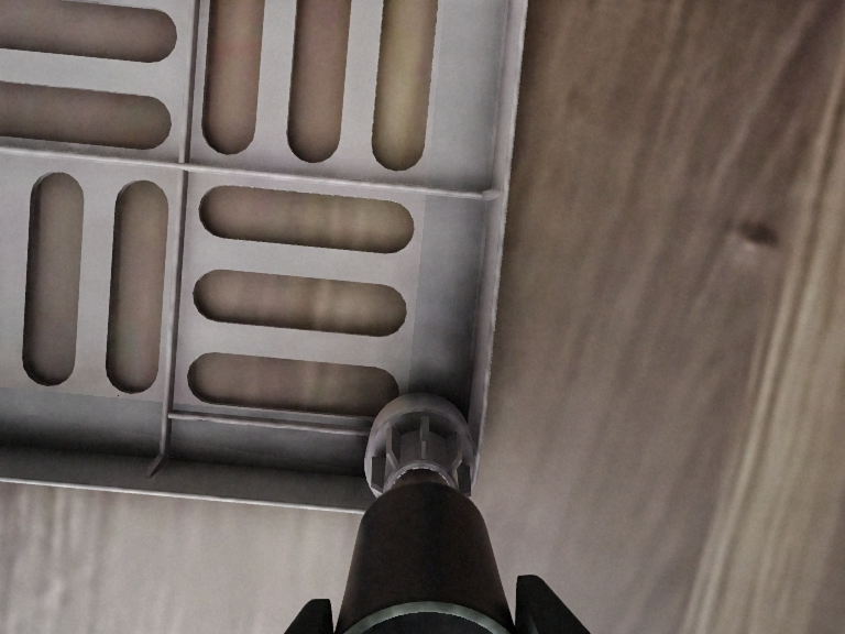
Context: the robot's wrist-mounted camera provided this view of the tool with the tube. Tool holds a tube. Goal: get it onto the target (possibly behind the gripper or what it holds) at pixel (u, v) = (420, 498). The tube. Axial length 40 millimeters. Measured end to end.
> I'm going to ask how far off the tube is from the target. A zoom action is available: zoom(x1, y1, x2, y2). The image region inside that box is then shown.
zoom(310, 394, 550, 634)
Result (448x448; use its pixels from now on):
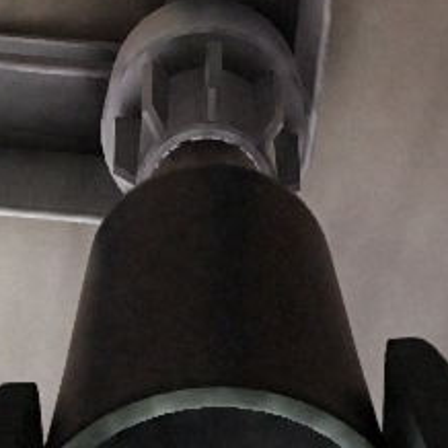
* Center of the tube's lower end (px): (209,267)
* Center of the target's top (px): (205,194)
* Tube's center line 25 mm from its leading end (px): (213,434)
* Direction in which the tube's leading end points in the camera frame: [-0.01, -0.22, 0.98]
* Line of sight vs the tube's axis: 29.1°
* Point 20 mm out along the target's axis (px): (207,270)
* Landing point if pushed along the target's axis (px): (208,237)
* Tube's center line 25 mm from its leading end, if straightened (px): (213,391)
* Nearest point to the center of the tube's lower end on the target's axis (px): (206,222)
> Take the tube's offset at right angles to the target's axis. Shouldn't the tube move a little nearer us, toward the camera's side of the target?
Yes
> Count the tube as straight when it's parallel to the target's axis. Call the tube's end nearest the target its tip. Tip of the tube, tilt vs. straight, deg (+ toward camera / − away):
8.1°
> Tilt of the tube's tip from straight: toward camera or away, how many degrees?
Toward, 8.1°
